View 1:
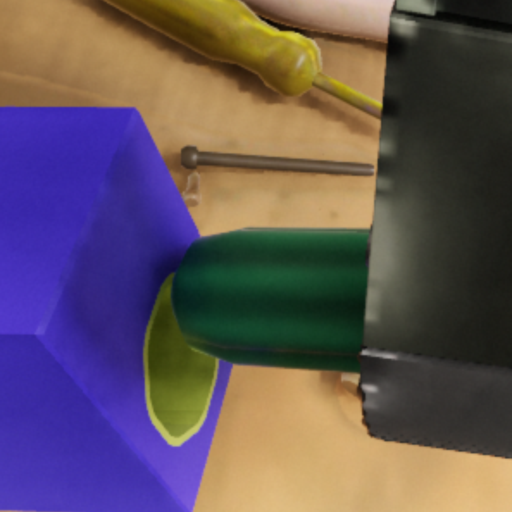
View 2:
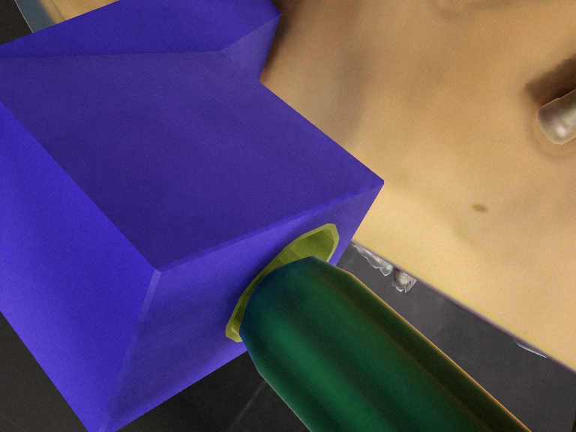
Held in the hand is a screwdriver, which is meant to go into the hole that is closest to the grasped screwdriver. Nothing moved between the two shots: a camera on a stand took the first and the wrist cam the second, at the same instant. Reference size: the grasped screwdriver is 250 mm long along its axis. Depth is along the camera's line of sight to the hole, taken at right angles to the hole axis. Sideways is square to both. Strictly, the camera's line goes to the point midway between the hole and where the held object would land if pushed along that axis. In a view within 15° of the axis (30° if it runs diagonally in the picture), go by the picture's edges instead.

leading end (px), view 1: (184, 292)
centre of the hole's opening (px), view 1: (184, 355)
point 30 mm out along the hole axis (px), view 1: (358, 359)
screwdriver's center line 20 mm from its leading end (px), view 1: (302, 297)
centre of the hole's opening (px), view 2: (285, 284)
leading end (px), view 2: (268, 285)
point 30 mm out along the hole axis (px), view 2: (403, 398)
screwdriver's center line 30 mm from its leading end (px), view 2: (398, 414)
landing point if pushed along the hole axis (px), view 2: (262, 279)
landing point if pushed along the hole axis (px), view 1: (174, 292)

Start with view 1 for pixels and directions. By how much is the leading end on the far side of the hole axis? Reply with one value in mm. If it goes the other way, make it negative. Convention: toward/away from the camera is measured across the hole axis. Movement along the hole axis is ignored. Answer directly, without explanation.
-5.0

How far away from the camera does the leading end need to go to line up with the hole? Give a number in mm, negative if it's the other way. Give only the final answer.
5.0

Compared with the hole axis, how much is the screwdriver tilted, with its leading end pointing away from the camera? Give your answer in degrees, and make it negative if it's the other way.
0

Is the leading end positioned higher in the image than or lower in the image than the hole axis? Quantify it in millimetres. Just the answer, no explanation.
higher, 10.5 mm
